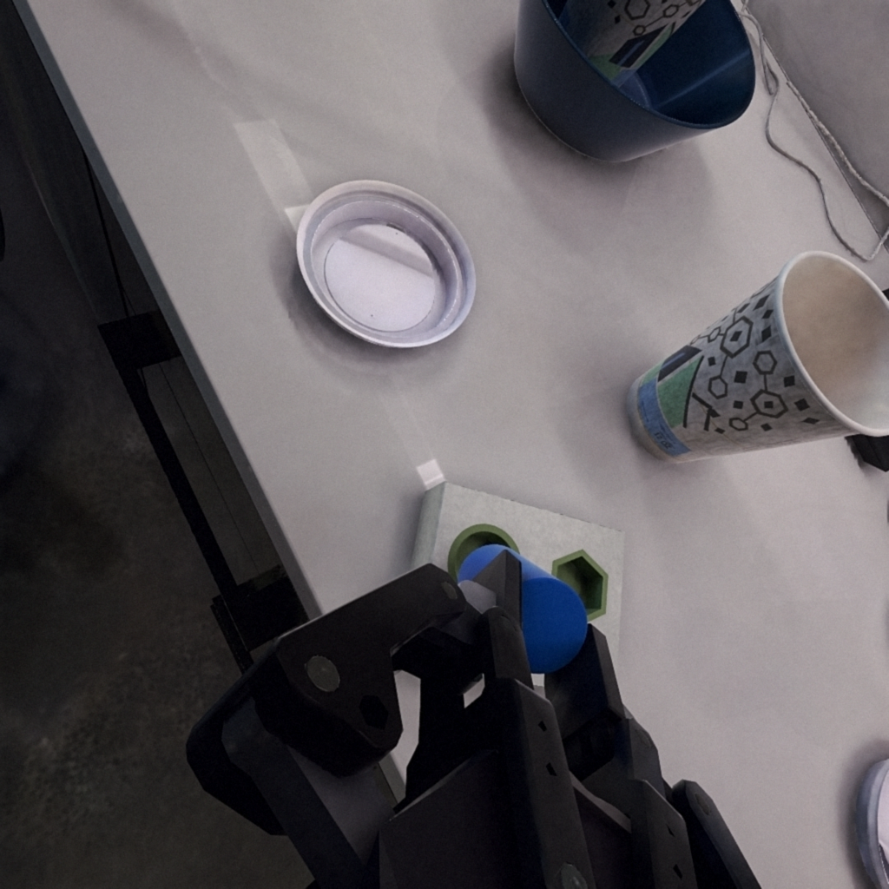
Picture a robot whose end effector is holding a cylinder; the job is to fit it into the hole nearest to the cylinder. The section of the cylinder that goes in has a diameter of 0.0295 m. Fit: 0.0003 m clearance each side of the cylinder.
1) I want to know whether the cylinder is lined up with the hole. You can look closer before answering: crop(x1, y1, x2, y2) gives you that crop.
crop(370, 440, 640, 710)
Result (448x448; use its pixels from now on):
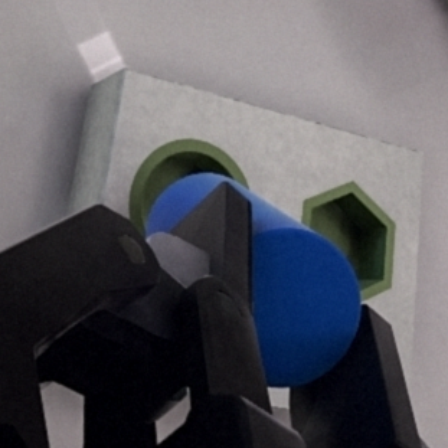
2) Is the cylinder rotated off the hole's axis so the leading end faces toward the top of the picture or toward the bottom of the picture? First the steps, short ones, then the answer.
Leading end at (203, 232)
50 mm back along its center line: (266, 292)
If it were straight, that would be at (318, 220)
The difference has a component of 64.3 px toward the bottom of the picture
At about 5.29 px/mm, that's 64.3 / 5.29 = 12.2 mm
Its rear end leans asin(12.2 / 50) = 14° that way, so its leading end points toward the top of the picture
Final answer: up
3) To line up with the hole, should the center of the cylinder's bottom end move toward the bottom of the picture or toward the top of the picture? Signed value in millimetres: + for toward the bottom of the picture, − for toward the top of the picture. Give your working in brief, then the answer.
Leading end at (203, 232), hole at (192, 207)
Gap along the axis ≈ 17.0 mm
Pushed straight in, it lands at (174, 235)
Its miss has a component of 25.3 px toward the bottom of the picture
Scale that way ≈ 3.87 px/mm
Offset = 25.3 / 3.87 = 6.5 mm
Final answer: -6.5
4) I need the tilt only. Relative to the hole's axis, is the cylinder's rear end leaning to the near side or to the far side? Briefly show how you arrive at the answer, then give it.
Leading end at (203, 232)
50 mm back along its center line: (266, 292)
If it were straight, that would be at (318, 220)
The difference has a component of 54.9 px to the near side
At about 4.34 px/mm, that's 54.9 / 4.34 = 12.6 mm
Its rear end leans asin(12.6 / 50) = 15° that way, so its leading end points to the far side
Final answer: near side
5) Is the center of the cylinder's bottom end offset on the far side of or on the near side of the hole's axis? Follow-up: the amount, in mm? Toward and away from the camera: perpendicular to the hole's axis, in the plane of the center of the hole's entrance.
near side, 6.5 mm
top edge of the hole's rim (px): (184, 150)
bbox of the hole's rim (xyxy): [141, 151, 242, 265]
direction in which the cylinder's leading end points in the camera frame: [-0.16, 0.00, 0.99]
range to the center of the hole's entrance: 25.6 cm
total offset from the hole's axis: 9.2 mm
